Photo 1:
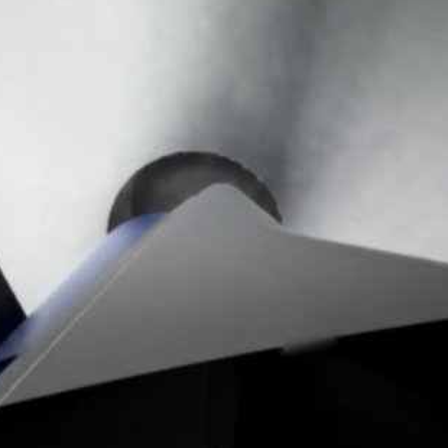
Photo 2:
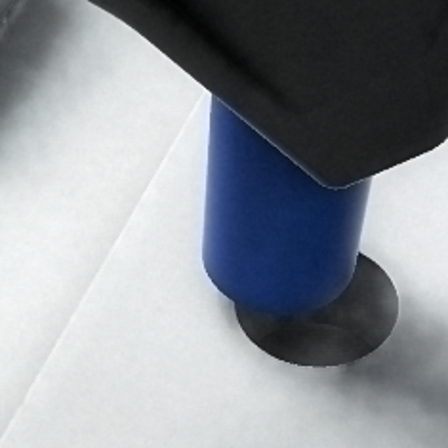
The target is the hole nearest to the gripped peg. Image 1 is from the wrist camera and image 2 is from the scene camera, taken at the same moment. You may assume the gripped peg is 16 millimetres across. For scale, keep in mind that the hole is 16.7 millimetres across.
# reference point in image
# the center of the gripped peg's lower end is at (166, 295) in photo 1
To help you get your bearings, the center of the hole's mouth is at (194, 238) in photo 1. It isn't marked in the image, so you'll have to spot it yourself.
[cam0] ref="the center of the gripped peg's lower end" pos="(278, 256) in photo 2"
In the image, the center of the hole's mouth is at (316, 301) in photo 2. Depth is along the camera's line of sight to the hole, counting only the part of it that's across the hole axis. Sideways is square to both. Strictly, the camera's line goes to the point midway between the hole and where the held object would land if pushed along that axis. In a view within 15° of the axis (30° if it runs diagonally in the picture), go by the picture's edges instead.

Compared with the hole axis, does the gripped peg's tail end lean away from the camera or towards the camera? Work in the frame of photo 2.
Towards

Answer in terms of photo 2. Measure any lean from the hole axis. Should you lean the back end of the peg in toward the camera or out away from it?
away

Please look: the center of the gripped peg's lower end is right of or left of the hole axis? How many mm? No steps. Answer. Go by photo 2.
Left, 4.1 mm

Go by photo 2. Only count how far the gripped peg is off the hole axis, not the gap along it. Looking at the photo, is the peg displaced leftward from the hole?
Yes

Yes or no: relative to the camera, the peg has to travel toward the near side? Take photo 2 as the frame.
Yes

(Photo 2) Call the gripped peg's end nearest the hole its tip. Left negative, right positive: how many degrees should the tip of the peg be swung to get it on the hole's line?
4°
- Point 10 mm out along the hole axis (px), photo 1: (181, 267)
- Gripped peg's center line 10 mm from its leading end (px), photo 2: (286, 192)
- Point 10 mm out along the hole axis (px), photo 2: (319, 236)
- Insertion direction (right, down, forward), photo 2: [0.04, 0.65, 0.76]
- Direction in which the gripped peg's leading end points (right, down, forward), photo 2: [-0.04, 0.61, 0.79]
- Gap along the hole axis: 3.3 mm
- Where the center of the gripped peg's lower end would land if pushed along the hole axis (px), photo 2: (278, 277)
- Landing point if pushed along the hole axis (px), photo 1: (171, 285)

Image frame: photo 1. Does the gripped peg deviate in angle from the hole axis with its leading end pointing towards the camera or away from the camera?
Away
